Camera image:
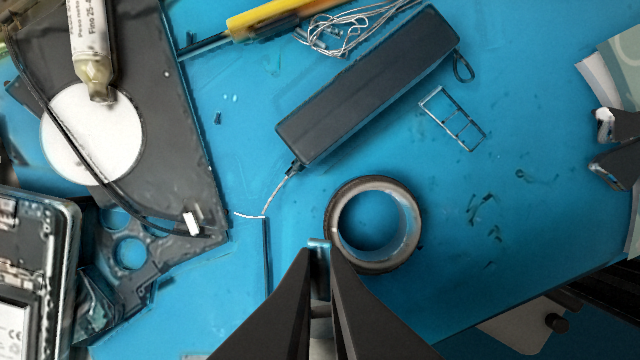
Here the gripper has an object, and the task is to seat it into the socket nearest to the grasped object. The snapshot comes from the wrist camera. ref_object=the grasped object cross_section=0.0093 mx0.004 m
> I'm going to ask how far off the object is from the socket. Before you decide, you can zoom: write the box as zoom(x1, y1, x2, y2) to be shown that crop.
zoom(260, 200, 390, 330)
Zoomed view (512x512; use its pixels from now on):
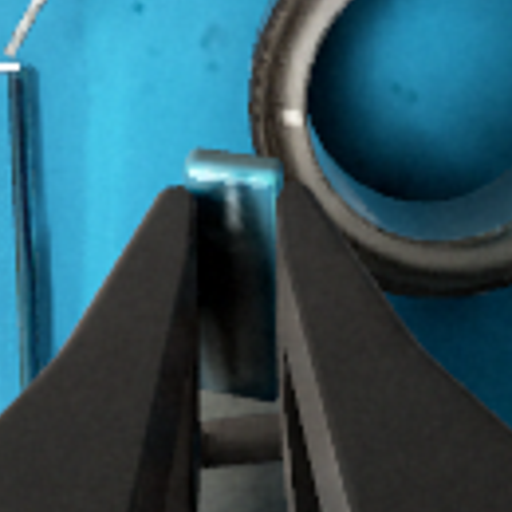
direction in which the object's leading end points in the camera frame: [0.02, 0.90, 0.45]
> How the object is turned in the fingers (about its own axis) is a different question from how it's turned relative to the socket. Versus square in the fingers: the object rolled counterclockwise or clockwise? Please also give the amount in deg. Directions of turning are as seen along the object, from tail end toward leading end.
15° clockwise
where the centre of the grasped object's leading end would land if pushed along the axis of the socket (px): (245, 424)
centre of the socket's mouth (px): (247, 439)
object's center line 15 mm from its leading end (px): (236, 276)
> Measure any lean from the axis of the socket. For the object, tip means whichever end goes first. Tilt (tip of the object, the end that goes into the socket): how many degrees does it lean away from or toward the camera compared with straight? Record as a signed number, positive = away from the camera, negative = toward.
4°
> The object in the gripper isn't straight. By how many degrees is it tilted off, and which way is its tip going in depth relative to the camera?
4°, tip away from the camera
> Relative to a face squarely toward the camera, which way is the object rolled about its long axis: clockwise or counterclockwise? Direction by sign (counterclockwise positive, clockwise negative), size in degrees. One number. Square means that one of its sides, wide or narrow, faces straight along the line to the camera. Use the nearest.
-16
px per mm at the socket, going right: 9.6
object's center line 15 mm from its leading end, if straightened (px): (221, 271)
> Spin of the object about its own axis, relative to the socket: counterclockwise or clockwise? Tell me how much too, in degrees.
17° clockwise
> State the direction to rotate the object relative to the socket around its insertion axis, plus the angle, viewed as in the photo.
counterclockwise, 17°
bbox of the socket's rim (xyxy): [193, 411, 303, 470]
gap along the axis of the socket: 5.5 mm
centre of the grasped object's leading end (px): (239, 385)
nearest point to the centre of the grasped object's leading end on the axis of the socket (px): (241, 400)
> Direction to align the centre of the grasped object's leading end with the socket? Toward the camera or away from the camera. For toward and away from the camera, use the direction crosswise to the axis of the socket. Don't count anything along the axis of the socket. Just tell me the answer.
toward
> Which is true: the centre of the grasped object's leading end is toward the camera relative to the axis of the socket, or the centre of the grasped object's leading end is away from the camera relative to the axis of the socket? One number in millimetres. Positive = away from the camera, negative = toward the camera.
2.1
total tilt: 6°
